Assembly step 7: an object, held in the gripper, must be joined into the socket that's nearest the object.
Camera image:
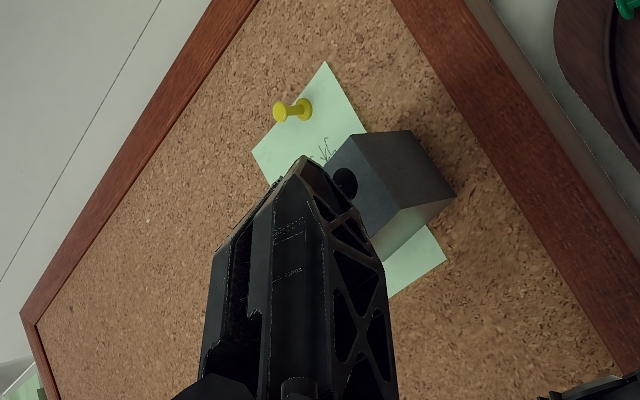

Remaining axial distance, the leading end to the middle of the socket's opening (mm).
1.0 mm

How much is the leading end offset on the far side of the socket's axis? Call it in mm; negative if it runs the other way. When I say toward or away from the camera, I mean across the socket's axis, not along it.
0.2

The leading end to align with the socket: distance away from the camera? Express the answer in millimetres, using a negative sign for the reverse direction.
-0.2

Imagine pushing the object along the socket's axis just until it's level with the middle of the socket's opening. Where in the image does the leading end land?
(344, 185)

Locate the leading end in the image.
(341, 185)

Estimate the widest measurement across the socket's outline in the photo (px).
35 px

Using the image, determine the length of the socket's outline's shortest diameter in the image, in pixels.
25 px

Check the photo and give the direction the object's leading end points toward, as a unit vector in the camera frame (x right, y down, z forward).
[0.57, -0.15, 0.81]

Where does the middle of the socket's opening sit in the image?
(344, 184)

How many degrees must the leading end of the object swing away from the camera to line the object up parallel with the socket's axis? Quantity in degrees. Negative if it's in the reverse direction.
-9

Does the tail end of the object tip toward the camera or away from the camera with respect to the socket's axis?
toward

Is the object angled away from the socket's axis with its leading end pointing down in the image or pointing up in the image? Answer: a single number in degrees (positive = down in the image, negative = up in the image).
-3

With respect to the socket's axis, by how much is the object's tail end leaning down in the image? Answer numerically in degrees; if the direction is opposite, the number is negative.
3

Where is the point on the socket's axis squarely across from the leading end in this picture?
(342, 185)

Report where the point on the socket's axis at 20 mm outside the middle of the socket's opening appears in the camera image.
(291, 193)

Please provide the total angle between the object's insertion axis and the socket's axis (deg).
10 degrees
